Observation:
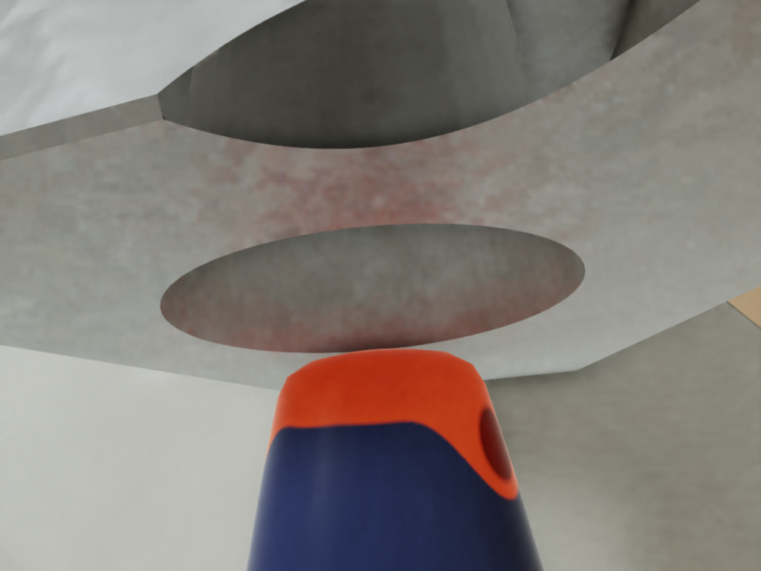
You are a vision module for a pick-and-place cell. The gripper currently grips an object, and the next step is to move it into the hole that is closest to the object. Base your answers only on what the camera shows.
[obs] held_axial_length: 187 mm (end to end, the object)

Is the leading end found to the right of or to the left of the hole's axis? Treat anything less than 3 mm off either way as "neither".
neither
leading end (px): x=378, y=354
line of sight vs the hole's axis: 74°
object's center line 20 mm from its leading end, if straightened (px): x=391, y=518
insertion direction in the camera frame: [-0.08, -0.93, 0.35]
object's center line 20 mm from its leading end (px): x=388, y=516

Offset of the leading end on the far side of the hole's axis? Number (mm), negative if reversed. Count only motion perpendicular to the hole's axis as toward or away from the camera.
12.4
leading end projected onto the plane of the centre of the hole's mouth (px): x=377, y=339
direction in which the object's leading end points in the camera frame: [-0.06, -0.95, 0.30]
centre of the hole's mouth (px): x=373, y=315

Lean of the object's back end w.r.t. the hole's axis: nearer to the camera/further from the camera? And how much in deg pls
further, 3°

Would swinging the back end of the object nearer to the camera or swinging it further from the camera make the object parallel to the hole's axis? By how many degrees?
nearer, 3°

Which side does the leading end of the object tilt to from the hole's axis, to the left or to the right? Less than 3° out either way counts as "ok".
ok

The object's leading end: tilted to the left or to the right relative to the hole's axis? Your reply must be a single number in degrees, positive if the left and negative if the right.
-1
